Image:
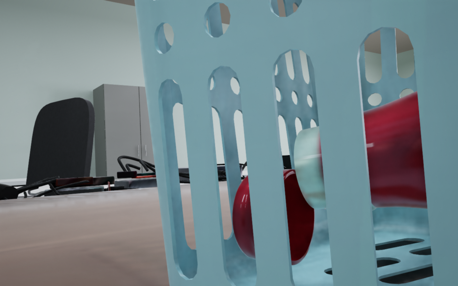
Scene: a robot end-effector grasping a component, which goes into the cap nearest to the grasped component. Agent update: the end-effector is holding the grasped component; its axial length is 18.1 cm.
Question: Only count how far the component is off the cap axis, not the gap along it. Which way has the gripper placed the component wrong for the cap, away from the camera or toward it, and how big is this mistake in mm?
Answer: Away from the camera, 6.8 mm.

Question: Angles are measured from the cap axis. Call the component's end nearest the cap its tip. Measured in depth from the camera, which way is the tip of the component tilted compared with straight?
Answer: Toward the camera

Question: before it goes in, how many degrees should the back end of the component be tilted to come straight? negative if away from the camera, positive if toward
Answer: +2°

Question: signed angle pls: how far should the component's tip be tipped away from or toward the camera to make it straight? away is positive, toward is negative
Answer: +2°

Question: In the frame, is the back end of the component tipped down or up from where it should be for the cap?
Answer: up

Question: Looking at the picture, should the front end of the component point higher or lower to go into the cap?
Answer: higher

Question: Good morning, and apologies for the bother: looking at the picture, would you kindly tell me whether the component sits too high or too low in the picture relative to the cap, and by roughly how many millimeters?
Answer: Too high, by 16.6 mm

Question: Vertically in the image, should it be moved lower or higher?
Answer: Lower

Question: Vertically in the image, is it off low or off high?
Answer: High
